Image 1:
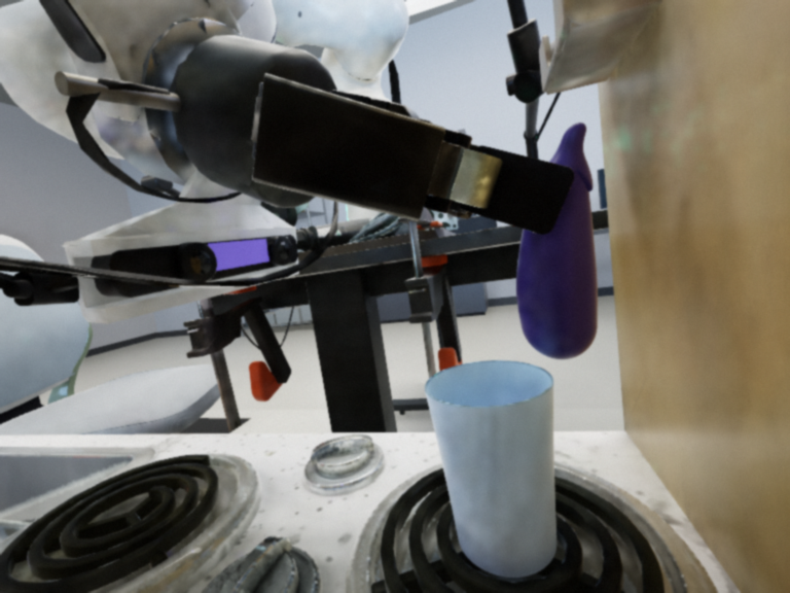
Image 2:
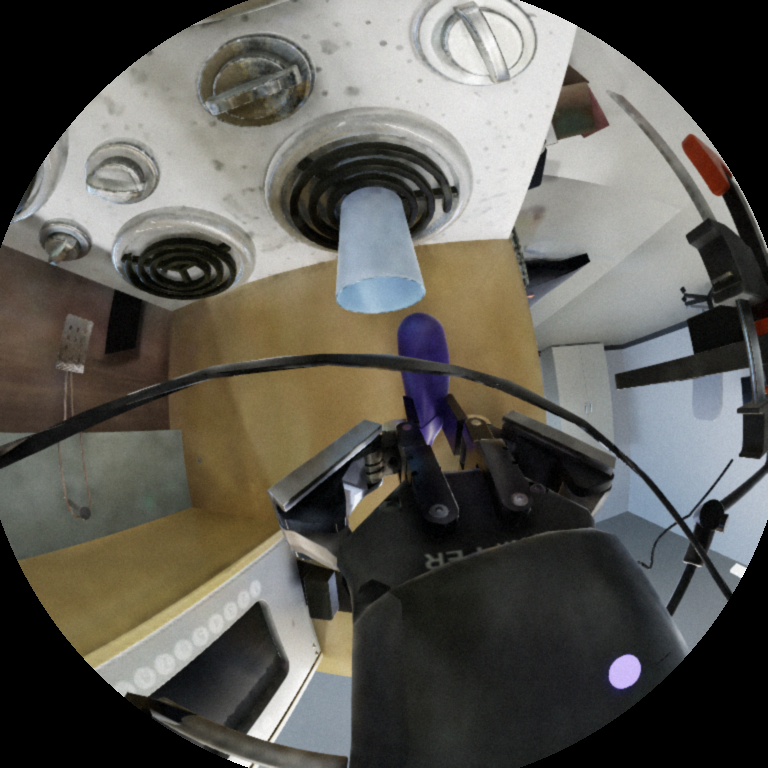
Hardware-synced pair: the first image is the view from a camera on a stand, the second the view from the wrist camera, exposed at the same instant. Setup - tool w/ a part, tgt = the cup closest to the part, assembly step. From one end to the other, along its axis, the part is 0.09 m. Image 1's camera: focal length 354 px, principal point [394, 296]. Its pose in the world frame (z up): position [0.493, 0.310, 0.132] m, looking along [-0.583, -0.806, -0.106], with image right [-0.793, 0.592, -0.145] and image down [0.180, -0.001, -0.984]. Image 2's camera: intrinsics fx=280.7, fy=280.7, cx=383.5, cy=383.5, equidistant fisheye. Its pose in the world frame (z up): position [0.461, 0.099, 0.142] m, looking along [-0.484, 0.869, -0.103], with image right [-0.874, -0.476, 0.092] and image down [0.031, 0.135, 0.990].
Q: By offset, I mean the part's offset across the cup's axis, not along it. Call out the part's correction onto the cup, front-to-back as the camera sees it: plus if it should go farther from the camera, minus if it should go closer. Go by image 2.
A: -28.7 mm
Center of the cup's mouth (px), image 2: [380, 297]
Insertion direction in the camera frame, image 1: [0.15, 0.98, 0.11]
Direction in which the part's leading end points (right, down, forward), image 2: [-0.10, -0.99, 0.02]
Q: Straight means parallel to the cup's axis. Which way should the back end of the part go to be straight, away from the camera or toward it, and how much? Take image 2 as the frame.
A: Toward the camera, 4.6 degrees.
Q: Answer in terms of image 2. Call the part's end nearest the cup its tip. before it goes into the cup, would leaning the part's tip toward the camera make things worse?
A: yes
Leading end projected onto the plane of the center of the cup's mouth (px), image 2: [417, 311]
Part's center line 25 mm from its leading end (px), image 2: [422, 351]
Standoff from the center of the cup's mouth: 1.1 mm
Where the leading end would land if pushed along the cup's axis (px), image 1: [560, 360]
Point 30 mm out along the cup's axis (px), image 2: [386, 351]
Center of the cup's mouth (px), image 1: [485, 380]
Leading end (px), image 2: [417, 313]
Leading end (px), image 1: [560, 357]
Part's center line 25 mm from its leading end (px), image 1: [559, 298]
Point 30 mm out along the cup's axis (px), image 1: [476, 304]
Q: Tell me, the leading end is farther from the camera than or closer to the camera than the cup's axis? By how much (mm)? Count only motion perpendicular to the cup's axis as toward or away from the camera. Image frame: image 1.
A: 19.7 mm farther
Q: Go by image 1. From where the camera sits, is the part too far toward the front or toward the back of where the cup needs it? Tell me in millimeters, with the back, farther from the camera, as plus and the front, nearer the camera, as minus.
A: +19.7 mm
